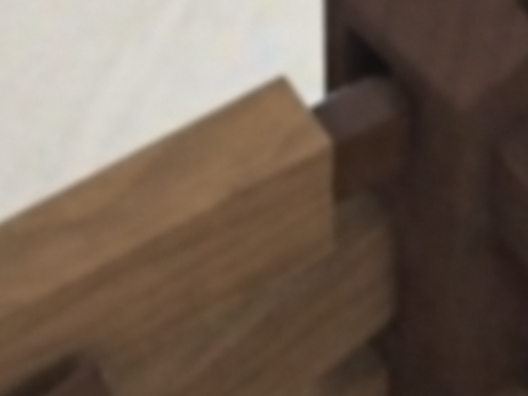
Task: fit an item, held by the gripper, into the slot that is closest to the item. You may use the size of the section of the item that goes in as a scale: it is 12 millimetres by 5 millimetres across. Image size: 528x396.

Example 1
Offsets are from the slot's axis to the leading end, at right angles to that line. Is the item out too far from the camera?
No
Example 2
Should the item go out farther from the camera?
Yes
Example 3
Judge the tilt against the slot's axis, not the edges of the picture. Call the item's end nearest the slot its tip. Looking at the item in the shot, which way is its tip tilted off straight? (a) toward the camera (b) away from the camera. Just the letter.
a
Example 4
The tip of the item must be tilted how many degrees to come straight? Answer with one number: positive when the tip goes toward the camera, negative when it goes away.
-4°
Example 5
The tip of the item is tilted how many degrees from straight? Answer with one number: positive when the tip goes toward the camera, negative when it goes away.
+4°
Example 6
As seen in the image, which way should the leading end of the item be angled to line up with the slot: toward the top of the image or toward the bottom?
top
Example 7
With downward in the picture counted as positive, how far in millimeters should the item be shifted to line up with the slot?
-4.1 mm
